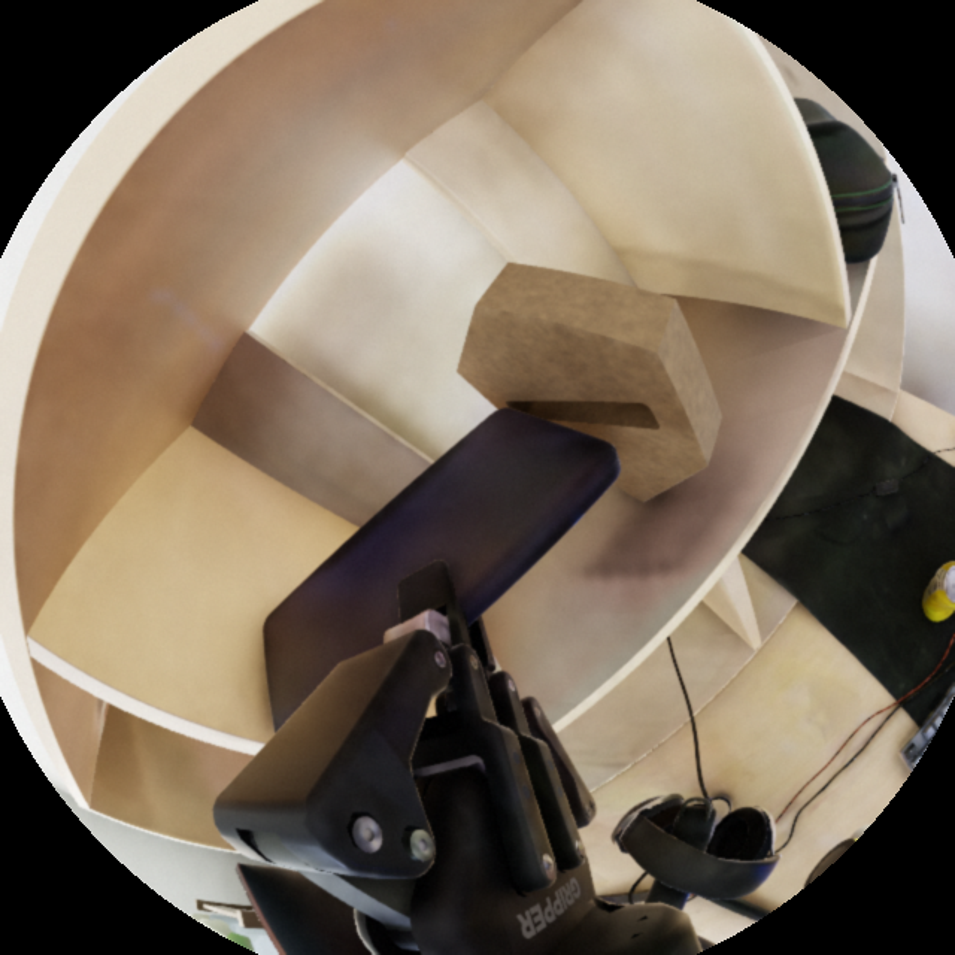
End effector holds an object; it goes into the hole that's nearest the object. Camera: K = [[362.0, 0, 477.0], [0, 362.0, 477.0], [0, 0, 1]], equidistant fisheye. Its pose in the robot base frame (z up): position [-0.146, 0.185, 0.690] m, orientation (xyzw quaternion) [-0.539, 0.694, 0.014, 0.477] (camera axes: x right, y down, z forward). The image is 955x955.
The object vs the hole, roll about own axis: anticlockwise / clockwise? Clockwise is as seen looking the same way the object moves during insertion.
clockwise
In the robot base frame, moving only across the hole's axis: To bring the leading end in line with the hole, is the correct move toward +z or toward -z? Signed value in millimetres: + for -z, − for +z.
2.2
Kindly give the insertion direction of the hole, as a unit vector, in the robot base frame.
[0.78, -0.63, 0.00]
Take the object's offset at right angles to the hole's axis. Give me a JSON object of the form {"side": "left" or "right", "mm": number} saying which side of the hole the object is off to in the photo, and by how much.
{"side": "left", "mm": 2.6}
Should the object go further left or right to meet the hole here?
right
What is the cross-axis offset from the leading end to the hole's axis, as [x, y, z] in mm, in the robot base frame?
[-0.9, -1.1, -2.2]
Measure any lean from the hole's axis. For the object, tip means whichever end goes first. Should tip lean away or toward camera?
toward
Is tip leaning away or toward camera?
away
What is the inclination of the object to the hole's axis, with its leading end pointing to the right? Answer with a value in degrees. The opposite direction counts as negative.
17.6
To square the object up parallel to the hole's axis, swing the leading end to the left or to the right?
left
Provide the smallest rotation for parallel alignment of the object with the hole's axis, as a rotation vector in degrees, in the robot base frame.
[-10, -12, 9]
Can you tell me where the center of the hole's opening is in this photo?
[571, 411]
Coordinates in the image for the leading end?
[556, 428]
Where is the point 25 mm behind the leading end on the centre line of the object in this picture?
[518, 463]
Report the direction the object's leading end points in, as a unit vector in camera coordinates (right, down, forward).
[0.73, -0.66, 0.17]
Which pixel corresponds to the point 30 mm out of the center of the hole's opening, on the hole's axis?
[543, 465]
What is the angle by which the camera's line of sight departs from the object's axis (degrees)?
65.8 deg
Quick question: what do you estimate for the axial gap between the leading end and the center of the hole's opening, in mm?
11.3 mm
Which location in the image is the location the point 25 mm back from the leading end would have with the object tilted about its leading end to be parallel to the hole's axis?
[532, 474]
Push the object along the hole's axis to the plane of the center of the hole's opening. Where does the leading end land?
[566, 408]
